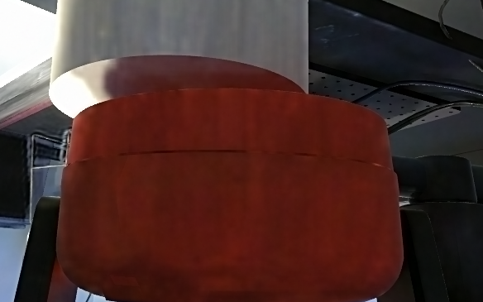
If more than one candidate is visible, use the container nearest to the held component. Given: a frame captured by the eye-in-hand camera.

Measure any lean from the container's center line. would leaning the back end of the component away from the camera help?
no

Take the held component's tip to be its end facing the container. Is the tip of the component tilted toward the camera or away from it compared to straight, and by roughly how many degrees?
Toward the camera, 4°

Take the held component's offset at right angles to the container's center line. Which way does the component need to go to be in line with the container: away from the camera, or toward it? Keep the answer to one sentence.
It needs to go away from the camera.

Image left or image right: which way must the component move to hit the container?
Image left

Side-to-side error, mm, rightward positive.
12 mm

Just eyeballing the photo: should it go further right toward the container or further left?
It should go further left.
